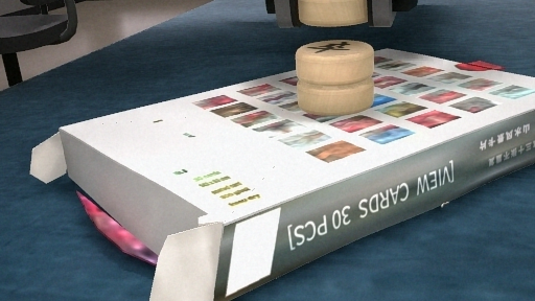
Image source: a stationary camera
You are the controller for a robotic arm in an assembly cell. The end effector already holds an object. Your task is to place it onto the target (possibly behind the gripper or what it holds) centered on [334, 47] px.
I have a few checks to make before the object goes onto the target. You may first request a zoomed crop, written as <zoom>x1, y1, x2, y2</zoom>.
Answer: <zoom>270, 0, 410, 140</zoom>
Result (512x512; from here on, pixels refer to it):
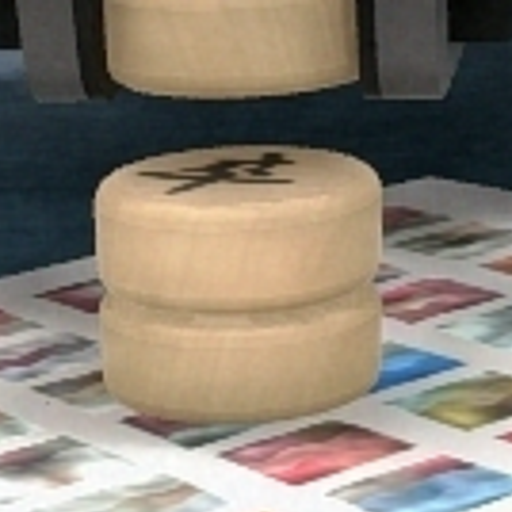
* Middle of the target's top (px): (235, 172)
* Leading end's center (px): (247, 73)
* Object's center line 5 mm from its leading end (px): (245, 17)
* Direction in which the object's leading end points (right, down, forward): [0.07, 0.92, 0.38]

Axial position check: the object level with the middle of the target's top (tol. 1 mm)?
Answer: No
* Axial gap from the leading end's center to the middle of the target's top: 7.7 mm
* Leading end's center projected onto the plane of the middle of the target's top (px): (249, 157)

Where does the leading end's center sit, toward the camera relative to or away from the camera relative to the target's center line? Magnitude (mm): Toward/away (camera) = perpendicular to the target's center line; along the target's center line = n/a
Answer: 5.9 mm away

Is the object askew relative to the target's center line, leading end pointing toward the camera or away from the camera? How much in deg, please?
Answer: 0°
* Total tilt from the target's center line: 0°
